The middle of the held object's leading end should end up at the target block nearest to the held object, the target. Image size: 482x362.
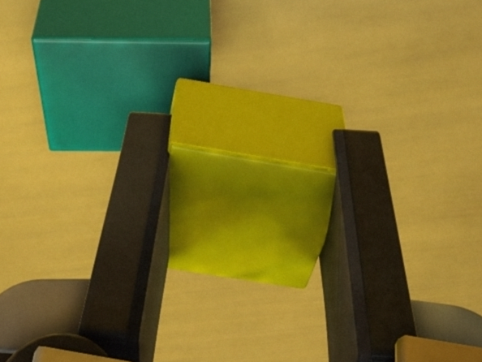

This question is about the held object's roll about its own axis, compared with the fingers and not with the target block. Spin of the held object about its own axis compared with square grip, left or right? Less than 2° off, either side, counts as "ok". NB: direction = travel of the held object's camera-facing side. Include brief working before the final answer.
Across its leading end, its midline runs from (164, 139) to (320, 164)
Square in the fingers, that would run from (163, 148) to (323, 156)
So it's rolled about 9° right
So: Right

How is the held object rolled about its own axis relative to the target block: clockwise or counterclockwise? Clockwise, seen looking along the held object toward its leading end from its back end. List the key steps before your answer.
Across its leading end, its midline runs from (164, 139) to (320, 164)
Matched to the target block, that would run from (163, 148) to (323, 156)
So it's rolled about 9° clockwise
So: Clockwise

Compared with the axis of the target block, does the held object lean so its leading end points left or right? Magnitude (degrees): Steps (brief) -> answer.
Leading end at (243, 152)
10 mm back along its center line: (242, 197)
If it were straight, that would be at (246, 202)
The difference has a component of 4.0 px left
At about 6.63 px/mm, that's 4.0 / 6.63 = 0.6 mm
Its back end leans asin(0.6 / 10) = 3° that way, so its leading end points right
So: Right, 3°

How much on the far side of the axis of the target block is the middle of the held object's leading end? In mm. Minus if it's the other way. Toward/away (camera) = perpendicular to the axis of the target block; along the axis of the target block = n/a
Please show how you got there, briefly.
Leading end at (243, 152), target block at (125, 100)
Gap along the axis ≈ 12.3 mm
Pushed straight on, it lands at (239, 97)
Its miss has a component of 3.3 px toward the camera
Scale that way ≈ 4.13 px/mm
Offset = 3.3 / 4.13 = 0.8 mm
So: -0.8

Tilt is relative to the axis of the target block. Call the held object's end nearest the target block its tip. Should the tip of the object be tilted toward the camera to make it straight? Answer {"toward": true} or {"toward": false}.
{"toward": true}

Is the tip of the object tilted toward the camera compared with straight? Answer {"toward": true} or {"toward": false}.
{"toward": false}
